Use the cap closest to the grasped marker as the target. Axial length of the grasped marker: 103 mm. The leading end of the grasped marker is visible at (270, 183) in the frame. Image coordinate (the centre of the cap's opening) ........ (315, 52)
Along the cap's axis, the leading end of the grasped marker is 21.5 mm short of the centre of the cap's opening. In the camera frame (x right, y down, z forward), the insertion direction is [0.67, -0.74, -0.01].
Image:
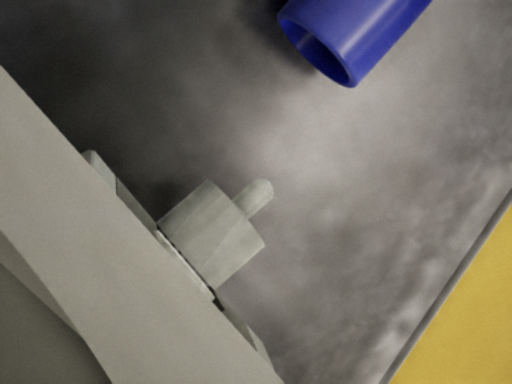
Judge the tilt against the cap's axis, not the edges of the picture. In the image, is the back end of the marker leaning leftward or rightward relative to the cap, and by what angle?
Leftward, 7°
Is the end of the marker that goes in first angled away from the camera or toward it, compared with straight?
away
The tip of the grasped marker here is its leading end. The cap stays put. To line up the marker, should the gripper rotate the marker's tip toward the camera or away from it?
Rotate the tip 9° toward the camera.
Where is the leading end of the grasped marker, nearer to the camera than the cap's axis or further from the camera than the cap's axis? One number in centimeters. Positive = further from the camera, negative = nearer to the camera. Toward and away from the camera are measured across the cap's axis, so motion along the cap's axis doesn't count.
-0.53
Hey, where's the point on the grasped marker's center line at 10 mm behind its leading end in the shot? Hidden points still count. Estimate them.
(222, 224)
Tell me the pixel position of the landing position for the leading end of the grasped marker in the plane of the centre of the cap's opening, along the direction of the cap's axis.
(360, 83)
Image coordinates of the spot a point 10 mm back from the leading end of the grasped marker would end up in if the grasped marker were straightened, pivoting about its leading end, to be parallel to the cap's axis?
(228, 229)
